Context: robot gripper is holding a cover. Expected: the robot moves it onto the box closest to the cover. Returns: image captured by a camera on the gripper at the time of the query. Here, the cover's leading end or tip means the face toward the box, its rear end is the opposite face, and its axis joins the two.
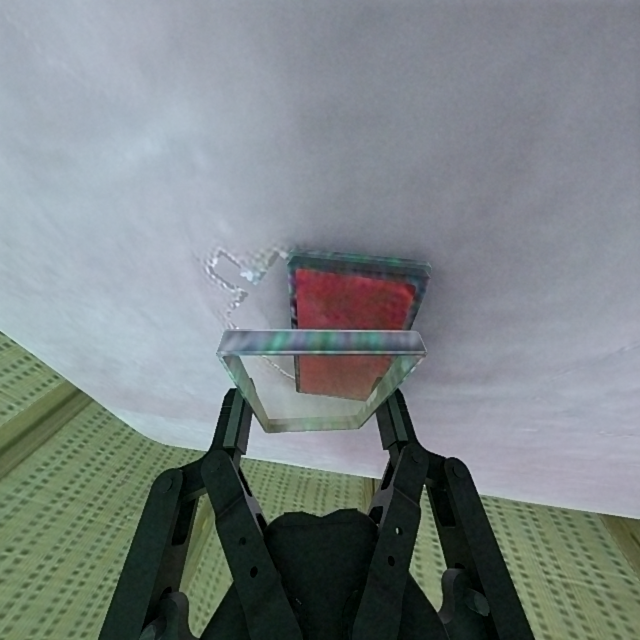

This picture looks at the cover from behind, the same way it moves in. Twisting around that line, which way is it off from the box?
Clockwise.
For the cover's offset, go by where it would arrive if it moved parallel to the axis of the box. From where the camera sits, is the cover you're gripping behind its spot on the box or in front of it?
Behind
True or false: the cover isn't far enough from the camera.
False
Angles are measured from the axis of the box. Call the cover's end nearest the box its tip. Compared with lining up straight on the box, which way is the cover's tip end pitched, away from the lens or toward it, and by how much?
Toward the lens, 12°
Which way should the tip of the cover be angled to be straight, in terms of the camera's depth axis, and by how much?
Away from the camera, 12°
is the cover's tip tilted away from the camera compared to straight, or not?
no
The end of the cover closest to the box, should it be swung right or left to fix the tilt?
It should be swung right.
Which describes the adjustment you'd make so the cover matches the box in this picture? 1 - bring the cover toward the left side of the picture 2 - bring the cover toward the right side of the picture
2
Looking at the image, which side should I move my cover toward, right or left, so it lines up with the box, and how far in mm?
Right, 13.4 mm
